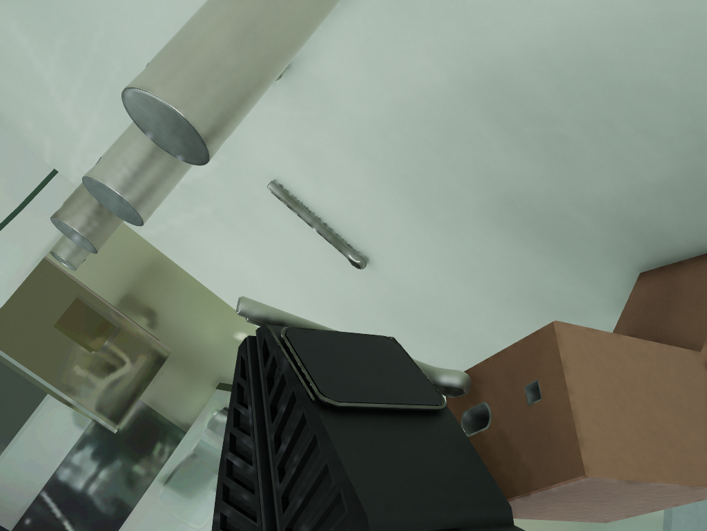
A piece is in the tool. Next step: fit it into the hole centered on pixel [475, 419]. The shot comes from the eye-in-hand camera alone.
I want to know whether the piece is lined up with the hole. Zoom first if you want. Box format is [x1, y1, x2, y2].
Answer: [380, 320, 530, 470]
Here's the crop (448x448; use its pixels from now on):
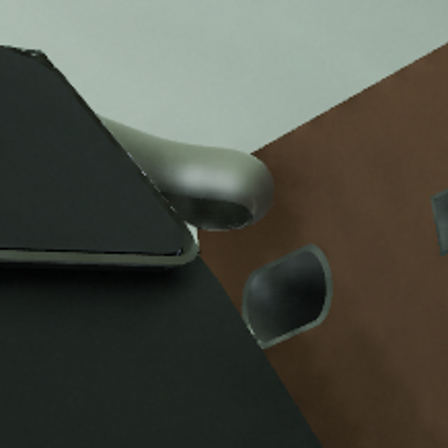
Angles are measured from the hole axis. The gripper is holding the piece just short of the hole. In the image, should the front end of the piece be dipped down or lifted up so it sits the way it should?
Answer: up
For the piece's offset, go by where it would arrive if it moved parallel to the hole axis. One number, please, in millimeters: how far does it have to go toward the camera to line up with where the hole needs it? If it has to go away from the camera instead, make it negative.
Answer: -2.6 mm
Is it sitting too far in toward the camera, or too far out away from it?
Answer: Too far in toward the camera
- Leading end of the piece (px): (261, 205)
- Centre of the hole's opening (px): (285, 296)
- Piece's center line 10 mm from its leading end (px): (147, 164)
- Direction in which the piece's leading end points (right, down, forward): [0.85, 0.35, 0.40]
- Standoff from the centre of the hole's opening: 4.9 mm
